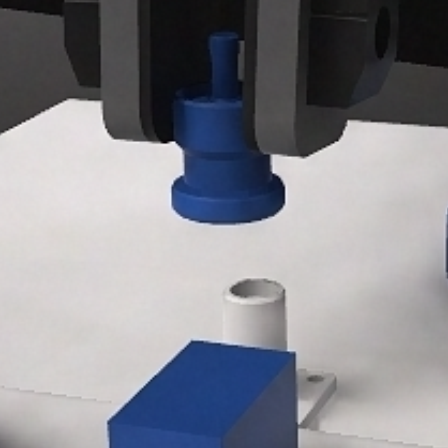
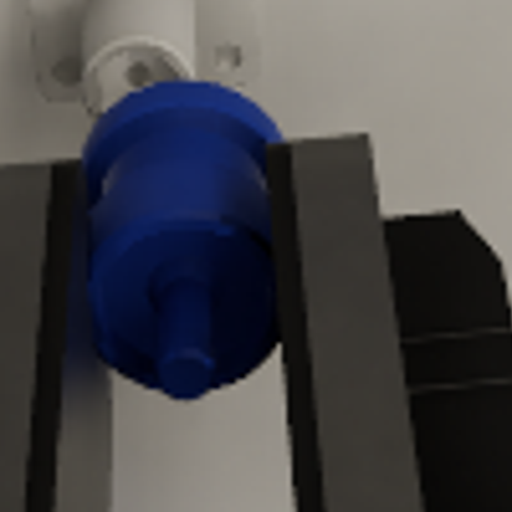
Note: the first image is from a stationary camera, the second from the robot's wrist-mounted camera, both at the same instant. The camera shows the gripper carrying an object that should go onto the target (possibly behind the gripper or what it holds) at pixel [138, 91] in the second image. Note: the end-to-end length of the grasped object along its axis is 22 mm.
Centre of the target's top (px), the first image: (253, 289)
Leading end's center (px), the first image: (228, 207)
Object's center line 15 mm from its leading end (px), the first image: (225, 93)
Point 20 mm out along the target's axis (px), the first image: (249, 141)
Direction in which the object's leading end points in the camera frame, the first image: [0.00, 0.94, 0.35]
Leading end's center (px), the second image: (184, 171)
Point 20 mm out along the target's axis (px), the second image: (136, 250)
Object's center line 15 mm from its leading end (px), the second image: (185, 303)
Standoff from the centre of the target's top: 10.9 mm
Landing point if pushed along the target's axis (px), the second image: (183, 88)
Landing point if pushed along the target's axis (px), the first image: (231, 286)
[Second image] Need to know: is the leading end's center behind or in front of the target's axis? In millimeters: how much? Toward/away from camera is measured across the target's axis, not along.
0.2 mm in front
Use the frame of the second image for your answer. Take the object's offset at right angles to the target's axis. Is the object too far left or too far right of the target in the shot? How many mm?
Right, 3.2 mm
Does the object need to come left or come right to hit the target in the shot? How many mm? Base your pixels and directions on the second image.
Left, 3.2 mm
